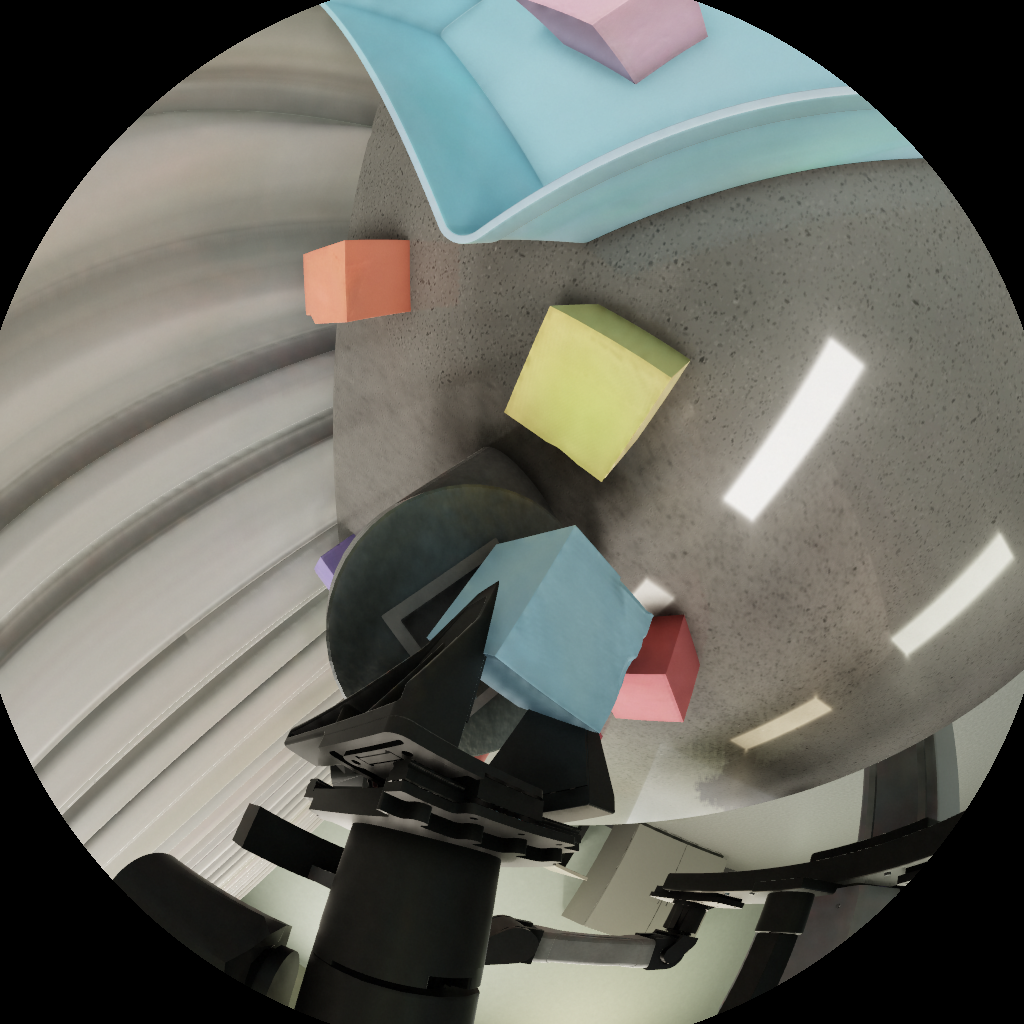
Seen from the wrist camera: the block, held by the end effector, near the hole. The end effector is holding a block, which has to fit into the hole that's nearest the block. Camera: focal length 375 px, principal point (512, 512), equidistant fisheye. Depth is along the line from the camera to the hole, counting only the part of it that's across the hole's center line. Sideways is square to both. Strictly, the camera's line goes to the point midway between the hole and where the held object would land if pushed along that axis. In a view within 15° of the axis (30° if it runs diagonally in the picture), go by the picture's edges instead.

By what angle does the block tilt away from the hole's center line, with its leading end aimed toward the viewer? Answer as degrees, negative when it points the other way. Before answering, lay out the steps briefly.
Leading end at (506, 627)
50 mm back along its center line: (573, 633)
If it were straight, that would be at (562, 655)
The difference has a component of 0.6 px away from the viewer
At about 1.88 px/mm, that's 0.6 / 1.88 = 0.3 mm
Its tail end leans asin(0.3 / 50) = 0° that way
Final answer: 0
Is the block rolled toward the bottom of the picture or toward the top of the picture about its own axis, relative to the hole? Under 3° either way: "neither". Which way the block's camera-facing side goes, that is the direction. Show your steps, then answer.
Across its leading end, its midline runs from (474, 675) to (534, 583)
Matched to the hole, that would run from (465, 666) to (541, 592)
So it's rolled about 14° toward the bottom of the picture
Final answer: Down
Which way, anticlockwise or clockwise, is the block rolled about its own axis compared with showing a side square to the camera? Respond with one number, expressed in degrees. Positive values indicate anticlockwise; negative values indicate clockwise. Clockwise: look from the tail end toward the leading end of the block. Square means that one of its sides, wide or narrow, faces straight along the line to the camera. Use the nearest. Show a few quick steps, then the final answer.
Across its leading end, its midline runs from (474, 675) to (534, 583)
Square to the camera, that would run from (500, 684) to (511, 570)
So it's rolled about 31° clockwise
Final answer: -31
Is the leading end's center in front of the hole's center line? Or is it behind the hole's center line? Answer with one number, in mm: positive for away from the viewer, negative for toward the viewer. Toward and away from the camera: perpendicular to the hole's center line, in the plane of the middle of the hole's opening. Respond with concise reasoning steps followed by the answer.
Leading end at (506, 627), hole at (478, 633)
Gap along the axis ≈ 18.2 mm
Pushed straight in, it lands at (491, 619)
Its miss has a component of 3.8 px away from the viewer
Scale that way ≈ 1.61 px/mm
Offset = 3.8 / 1.61 = 2.4 mm
Final answer: 2.4
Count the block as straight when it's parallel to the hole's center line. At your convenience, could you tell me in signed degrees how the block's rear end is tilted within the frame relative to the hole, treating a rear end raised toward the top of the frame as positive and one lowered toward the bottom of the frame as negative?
+12°
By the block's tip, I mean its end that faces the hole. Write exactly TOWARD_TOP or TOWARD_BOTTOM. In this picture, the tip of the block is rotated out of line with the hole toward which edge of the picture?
TOWARD_BOTTOM
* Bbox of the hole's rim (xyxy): [400, 554, 544, 705]
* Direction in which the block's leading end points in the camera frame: [-0.56, 0.20, 0.80]
